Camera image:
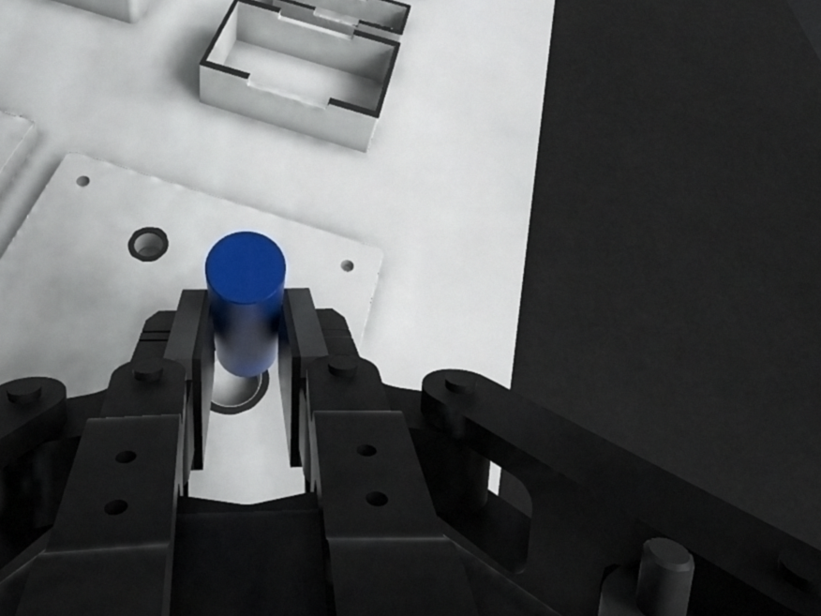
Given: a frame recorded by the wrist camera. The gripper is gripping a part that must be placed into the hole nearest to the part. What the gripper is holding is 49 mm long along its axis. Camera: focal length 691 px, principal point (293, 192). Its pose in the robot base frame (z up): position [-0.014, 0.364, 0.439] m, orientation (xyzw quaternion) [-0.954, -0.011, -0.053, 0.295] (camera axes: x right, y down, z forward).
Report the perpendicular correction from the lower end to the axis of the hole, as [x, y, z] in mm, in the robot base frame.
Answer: [-3.5, -0.8, 0.0]
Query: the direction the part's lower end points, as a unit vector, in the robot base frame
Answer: [0.06, 0.05, -1.00]
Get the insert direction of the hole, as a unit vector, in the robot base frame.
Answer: [0.00, 0.00, -1.00]
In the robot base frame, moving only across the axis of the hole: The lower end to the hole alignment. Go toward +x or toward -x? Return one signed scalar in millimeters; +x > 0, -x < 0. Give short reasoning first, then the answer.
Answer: Move to the right ≈ -3.5 mm, along [1.00, -0.08, 0.00]
Move further from the camera ≈ -1.0 mm, along [0.08, 1.00, 0.00]
x: -3.5 × 1.0 + -1.0 × 0.08 = -3.6 mm
Answer: -3.6
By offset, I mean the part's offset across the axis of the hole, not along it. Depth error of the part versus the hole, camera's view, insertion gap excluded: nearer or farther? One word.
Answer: farther
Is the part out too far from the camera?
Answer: Yes
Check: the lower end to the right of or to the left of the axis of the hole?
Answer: right
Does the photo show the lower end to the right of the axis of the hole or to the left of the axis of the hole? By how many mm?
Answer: right, 3.5 mm
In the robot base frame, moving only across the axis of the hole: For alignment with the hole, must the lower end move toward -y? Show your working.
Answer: Move to the right ≈ -3.5 mm, along [1.00, -0.08, 0.00]
Move further from the camera ≈ -1.0 mm, along [0.08, 1.00, 0.00]
y: -3.5 × -0.08 + -1.0 × 1.0 = -0.7 mm
Answer: yes
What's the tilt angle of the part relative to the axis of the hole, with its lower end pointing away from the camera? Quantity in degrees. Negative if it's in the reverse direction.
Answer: 3
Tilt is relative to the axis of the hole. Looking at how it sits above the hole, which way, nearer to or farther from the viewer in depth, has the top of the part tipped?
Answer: Toward the viewer
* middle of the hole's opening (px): (230, 376)
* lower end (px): (246, 347)
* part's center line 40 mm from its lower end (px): (245, 284)
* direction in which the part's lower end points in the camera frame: [-0.05, 0.52, 0.85]
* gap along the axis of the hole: 19.9 mm
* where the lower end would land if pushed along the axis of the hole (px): (243, 373)
